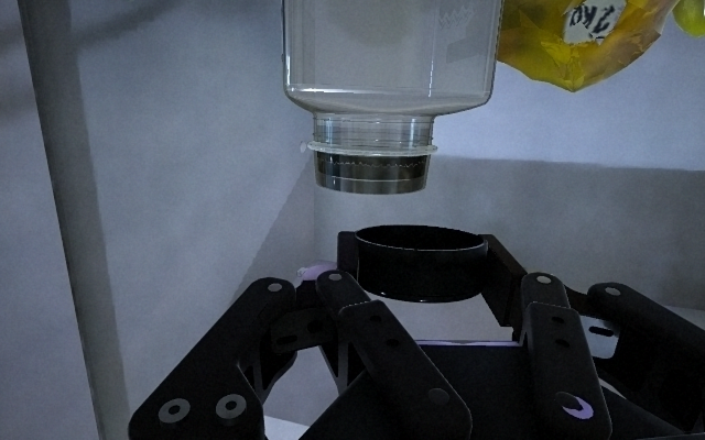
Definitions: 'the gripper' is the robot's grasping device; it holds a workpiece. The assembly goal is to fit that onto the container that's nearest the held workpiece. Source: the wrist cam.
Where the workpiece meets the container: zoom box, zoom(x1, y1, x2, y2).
zoom(265, 0, 705, 440)
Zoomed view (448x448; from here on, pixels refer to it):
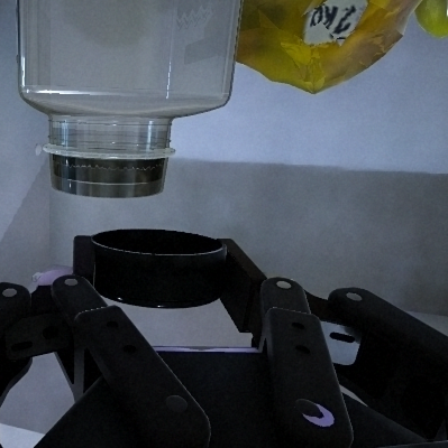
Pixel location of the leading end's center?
(155, 239)
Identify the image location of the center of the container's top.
(107, 186)
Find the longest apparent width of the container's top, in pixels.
113 px
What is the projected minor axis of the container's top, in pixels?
21 px
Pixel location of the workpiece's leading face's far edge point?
(152, 228)
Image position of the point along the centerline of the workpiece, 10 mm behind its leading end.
(154, 263)
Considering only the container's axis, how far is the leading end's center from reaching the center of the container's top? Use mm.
18 mm
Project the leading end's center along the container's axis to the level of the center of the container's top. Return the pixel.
(159, 196)
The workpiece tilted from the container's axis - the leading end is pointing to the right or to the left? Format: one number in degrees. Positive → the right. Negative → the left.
-1
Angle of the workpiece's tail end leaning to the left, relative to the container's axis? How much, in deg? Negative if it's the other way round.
-1
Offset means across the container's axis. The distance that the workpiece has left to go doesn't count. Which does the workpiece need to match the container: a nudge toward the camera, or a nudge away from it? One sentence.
It needs a nudge away from the camera.
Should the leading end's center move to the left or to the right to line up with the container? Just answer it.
left
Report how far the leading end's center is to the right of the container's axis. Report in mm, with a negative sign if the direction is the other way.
22
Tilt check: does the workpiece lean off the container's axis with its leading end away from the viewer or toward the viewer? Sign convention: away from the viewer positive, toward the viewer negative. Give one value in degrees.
7
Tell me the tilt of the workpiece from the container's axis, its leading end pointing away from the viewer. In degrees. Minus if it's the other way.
7
